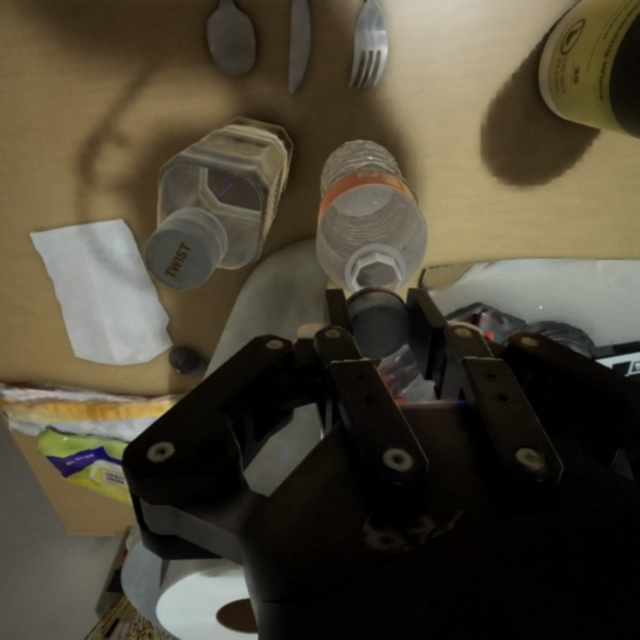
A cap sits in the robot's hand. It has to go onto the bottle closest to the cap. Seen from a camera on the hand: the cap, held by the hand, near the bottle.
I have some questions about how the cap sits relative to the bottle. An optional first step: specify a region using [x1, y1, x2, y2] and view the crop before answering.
[290, 240, 420, 370]
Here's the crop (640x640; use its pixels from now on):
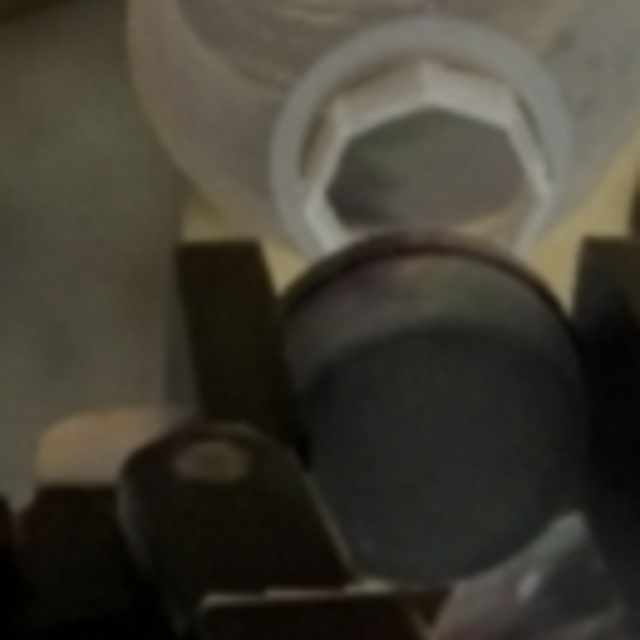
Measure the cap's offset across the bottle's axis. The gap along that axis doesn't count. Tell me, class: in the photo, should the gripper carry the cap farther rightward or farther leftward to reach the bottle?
It should carry it farther rightward.
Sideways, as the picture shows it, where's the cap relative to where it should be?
Too far left
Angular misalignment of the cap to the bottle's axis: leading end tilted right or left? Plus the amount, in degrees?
6° left
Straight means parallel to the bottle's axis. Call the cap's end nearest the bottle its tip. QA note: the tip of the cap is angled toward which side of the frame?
Left
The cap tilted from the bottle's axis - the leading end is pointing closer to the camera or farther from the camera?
Farther
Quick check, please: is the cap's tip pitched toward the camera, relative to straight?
No
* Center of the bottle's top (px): (427, 203)
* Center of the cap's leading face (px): (409, 391)
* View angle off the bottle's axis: 28°
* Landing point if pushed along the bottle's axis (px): (382, 203)
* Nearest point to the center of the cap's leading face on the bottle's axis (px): (462, 392)
